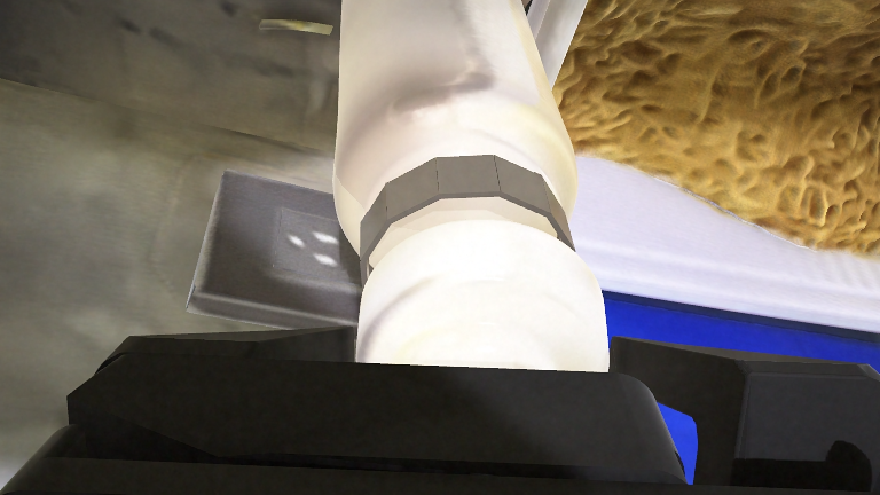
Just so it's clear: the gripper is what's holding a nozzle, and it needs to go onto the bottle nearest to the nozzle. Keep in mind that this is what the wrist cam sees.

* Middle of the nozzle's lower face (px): [482, 315]
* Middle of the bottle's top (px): [467, 277]
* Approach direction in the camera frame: [-0.06, -0.66, 0.75]
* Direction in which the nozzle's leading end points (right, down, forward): [0.04, -0.67, 0.75]
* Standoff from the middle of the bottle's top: 1.2 cm
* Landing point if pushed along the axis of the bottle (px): [477, 279]
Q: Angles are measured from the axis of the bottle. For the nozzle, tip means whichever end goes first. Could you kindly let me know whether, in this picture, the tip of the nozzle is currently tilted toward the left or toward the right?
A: The tip is tilted toward the right.
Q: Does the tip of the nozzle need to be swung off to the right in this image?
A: No.
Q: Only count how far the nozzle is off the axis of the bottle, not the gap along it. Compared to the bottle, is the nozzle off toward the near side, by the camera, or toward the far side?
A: Toward the far side, 1 mm.
